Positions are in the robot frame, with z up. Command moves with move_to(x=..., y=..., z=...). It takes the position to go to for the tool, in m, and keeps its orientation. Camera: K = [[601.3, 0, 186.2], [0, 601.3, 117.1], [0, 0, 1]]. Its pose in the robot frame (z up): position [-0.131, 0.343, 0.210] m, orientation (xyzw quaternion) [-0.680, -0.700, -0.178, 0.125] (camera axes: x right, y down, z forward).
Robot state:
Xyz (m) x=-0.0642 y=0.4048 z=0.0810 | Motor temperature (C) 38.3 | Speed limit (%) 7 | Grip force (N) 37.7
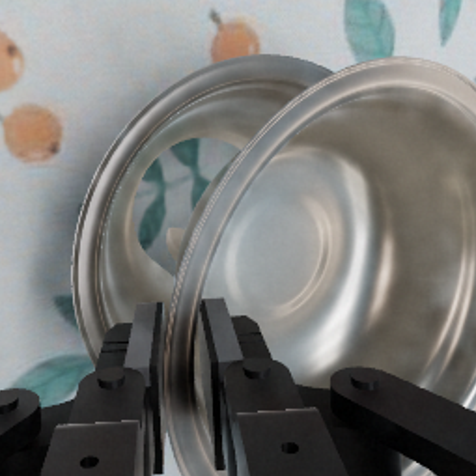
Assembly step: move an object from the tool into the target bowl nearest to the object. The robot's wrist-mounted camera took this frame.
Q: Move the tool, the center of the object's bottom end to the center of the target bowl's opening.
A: move_to(x=-0.0636, y=0.4041, z=0.0730)
